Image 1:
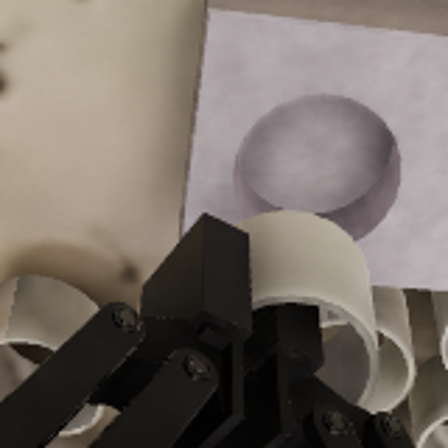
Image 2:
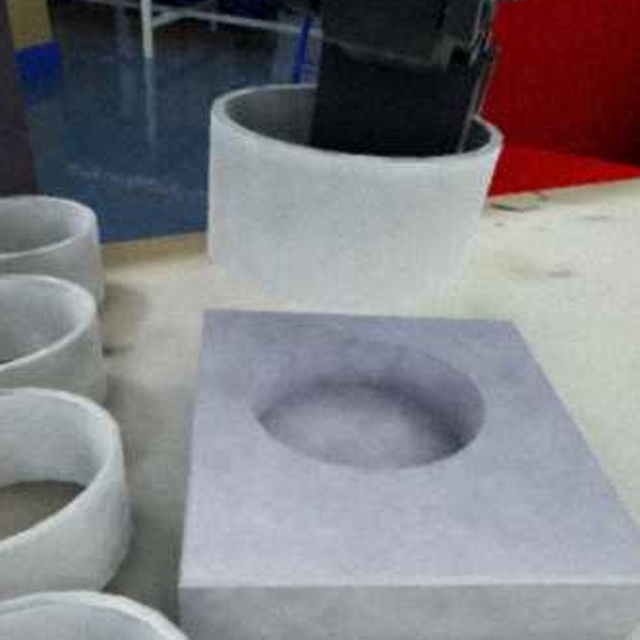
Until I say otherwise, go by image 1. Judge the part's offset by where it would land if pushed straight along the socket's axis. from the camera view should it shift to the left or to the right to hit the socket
to the right
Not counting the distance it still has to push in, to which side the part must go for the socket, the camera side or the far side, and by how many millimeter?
To the camera side, 6 mm.
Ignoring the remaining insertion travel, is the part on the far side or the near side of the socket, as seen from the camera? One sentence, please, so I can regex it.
It is on the far side.
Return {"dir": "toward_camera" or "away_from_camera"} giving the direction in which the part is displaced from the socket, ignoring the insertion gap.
{"dir": "away_from_camera"}
